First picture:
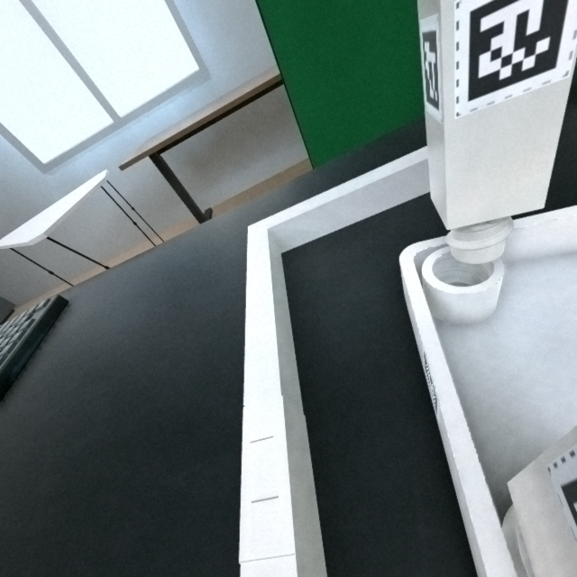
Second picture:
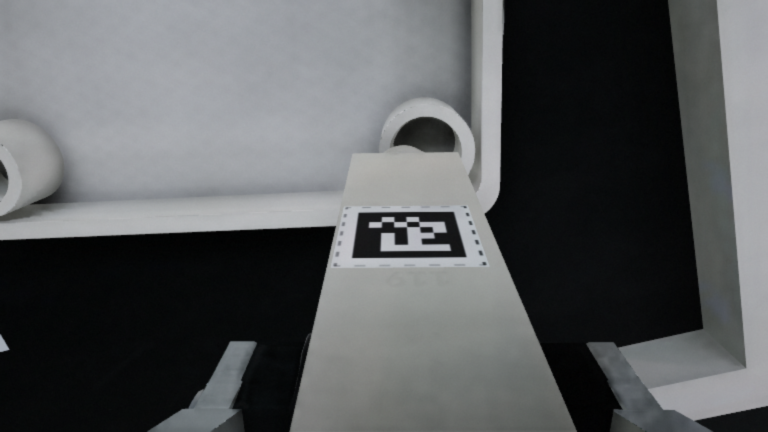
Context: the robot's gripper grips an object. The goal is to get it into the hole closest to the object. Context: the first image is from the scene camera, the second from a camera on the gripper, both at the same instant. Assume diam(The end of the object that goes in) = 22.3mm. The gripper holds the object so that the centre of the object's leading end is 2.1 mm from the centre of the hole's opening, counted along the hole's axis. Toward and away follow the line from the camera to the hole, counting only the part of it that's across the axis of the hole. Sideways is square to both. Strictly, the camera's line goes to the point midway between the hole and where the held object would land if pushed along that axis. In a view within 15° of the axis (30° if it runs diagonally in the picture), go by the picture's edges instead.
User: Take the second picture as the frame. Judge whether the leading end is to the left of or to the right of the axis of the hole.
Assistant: Left
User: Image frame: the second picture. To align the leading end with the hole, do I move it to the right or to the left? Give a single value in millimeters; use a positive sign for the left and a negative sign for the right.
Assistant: -7.5
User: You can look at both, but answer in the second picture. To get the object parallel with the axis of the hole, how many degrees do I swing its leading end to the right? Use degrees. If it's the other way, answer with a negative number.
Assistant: +1
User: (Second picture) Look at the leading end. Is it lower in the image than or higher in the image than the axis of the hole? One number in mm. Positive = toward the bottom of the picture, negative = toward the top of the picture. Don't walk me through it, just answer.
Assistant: +6.6
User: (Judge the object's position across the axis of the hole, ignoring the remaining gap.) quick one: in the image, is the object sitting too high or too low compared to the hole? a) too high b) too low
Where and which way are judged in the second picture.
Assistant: b
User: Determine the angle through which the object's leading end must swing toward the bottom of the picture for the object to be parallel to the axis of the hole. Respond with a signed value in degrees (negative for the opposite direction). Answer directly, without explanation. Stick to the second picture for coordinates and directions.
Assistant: +6
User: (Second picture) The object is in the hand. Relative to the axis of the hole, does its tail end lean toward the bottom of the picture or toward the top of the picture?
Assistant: Down
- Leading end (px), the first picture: [476, 251]
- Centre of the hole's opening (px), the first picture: [461, 267]
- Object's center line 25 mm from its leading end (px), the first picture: [478, 204]
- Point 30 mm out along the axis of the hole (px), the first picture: [465, 214]
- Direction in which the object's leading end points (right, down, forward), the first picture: [0.39, 0.71, 0.58]
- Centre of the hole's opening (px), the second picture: [425, 152]
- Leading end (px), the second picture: [403, 173]
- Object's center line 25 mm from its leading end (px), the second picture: [405, 200]
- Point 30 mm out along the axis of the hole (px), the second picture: [430, 173]
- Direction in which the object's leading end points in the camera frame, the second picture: [0.01, -0.40, 0.91]
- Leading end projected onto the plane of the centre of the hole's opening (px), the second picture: [403, 171]
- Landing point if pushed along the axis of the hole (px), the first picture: [475, 254]
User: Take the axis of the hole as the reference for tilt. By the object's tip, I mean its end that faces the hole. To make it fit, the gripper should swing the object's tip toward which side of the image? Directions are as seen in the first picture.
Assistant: Left
